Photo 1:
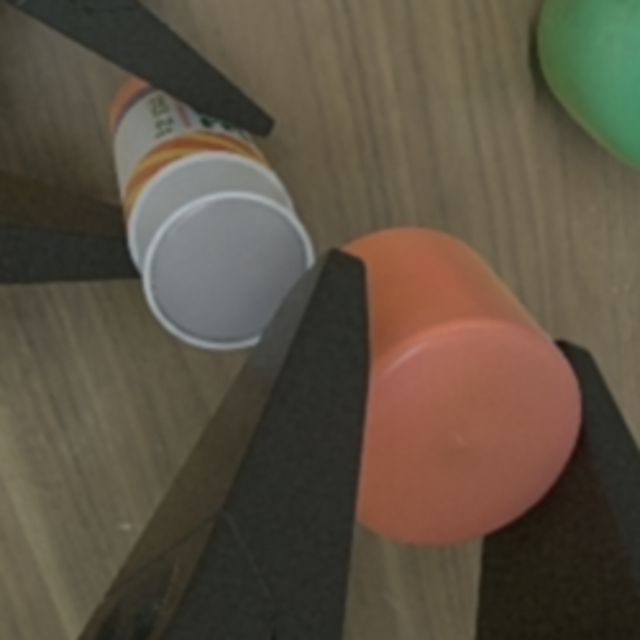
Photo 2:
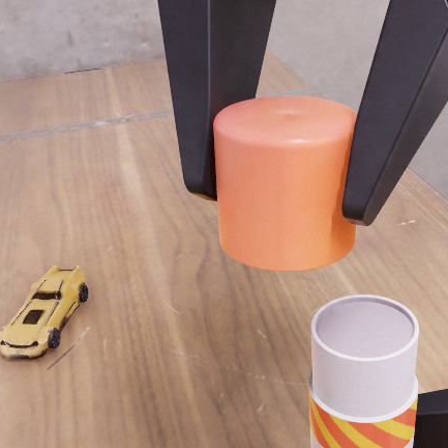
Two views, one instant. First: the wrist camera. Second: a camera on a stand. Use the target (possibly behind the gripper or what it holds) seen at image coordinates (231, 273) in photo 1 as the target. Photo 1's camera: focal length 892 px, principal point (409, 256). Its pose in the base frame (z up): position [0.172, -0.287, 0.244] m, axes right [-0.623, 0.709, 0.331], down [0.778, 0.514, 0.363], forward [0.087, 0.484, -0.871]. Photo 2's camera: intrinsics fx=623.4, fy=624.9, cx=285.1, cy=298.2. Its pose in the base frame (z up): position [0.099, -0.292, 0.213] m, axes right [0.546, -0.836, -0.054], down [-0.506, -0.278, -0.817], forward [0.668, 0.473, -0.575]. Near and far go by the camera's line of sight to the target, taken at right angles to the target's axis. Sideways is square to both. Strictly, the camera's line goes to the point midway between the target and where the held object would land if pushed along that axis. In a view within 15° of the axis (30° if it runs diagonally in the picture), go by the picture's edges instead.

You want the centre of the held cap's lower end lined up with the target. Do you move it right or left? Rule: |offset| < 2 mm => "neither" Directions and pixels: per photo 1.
Left
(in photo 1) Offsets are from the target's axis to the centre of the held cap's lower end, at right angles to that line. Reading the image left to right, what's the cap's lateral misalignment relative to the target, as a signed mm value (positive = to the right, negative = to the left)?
+15.4 mm
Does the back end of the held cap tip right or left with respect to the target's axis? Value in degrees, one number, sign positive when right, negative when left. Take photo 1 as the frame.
-4
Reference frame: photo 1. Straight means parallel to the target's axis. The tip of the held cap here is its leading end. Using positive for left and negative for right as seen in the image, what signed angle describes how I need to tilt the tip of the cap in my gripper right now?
4°
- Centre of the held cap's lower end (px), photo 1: (397, 328)
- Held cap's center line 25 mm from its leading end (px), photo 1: (463, 444)
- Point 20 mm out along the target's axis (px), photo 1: (257, 334)
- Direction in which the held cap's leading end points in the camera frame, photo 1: [-0.28, -0.39, 0.88]
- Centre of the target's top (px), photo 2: (364, 324)
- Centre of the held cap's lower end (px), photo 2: (287, 237)
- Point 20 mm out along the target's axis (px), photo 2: (366, 249)
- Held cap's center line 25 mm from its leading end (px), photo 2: (287, 114)
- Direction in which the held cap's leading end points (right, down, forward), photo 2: [0.00, 0.84, 0.55]
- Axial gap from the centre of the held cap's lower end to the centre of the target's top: 25.5 mm
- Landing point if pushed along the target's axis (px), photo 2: (293, 335)
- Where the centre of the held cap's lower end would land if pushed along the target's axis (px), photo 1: (343, 255)
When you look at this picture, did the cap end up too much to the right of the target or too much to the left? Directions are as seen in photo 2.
left
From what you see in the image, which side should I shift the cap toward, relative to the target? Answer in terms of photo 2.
The right
